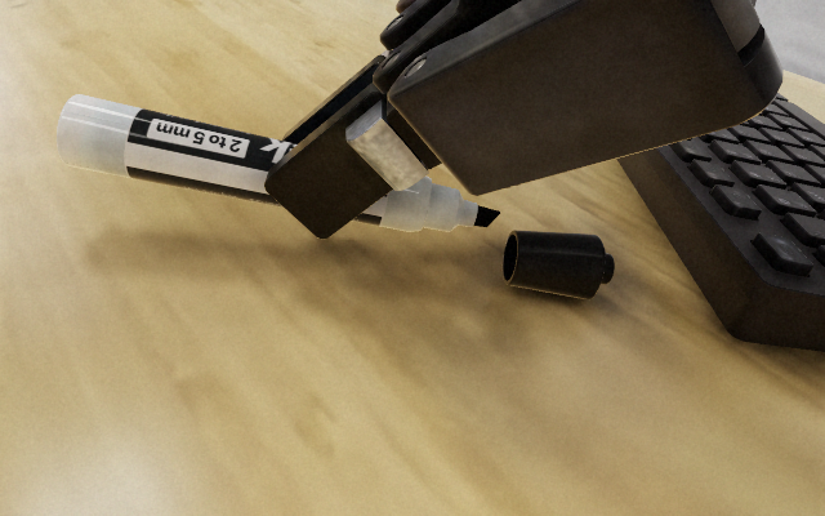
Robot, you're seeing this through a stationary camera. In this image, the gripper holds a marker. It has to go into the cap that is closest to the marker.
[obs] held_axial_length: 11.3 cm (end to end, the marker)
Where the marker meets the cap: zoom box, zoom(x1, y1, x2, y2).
zoom(380, 120, 560, 300)
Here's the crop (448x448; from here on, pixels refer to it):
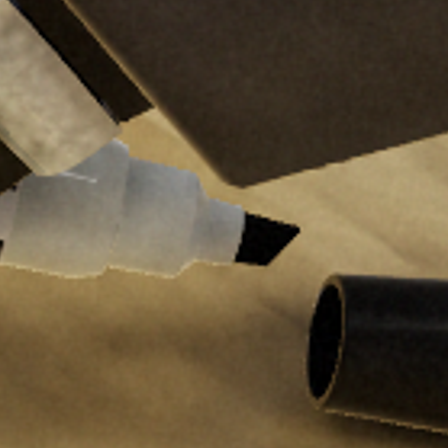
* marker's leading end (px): [295, 241]
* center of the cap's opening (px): [324, 341]
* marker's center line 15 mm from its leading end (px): [165, 213]
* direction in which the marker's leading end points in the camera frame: [0.97, 0.19, 0.13]
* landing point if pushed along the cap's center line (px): [336, 246]
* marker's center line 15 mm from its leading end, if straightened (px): [162, 224]

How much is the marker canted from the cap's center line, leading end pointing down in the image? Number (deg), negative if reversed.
5

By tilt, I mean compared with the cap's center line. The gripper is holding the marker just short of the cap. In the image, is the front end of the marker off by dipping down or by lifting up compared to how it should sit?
down

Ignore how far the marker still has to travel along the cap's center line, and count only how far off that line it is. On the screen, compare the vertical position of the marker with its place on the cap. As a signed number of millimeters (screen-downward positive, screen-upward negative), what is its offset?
-10.7 mm
